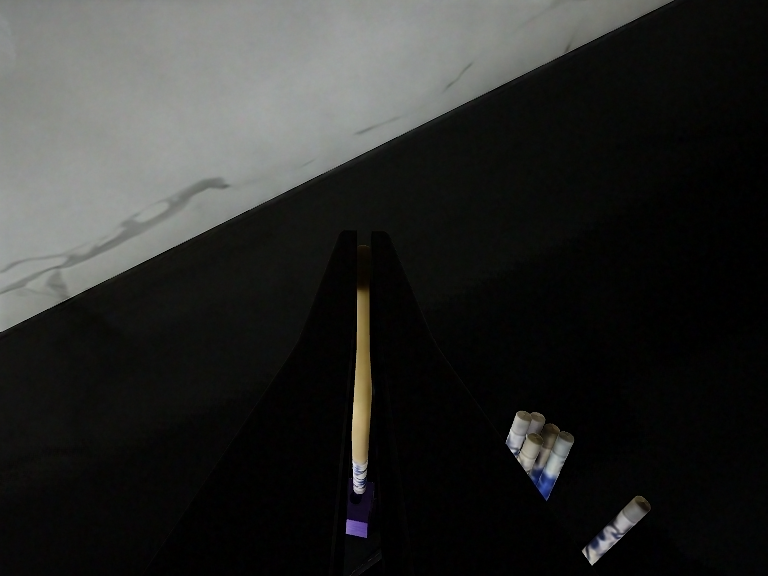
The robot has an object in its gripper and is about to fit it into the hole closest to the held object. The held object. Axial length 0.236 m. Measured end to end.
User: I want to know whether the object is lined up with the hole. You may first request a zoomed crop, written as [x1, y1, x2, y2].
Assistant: [330, 440, 430, 540]
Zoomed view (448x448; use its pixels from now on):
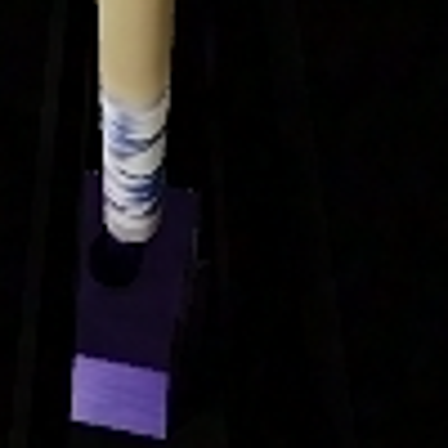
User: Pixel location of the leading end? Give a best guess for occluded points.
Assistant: [133, 214]
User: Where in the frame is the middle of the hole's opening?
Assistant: [114, 258]
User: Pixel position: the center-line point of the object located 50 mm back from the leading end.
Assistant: [135, 125]
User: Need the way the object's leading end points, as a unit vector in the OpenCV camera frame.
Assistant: [-0.04, 0.53, 0.85]
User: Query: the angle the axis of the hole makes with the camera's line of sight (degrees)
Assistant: 14.8 degrees
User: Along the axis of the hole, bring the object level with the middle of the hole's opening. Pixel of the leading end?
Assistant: [134, 294]
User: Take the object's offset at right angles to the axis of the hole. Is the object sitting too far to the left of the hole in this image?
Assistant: No
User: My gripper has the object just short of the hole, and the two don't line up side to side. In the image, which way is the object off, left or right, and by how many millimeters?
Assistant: Right, 3.0 mm
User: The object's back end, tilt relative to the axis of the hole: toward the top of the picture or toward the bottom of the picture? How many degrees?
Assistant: down, 4.9 degrees
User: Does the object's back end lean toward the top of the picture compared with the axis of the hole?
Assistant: no
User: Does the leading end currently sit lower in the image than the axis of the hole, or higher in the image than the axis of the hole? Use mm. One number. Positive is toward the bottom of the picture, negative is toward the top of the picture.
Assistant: +4.9
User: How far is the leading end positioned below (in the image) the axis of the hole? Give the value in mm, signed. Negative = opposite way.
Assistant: +4.9
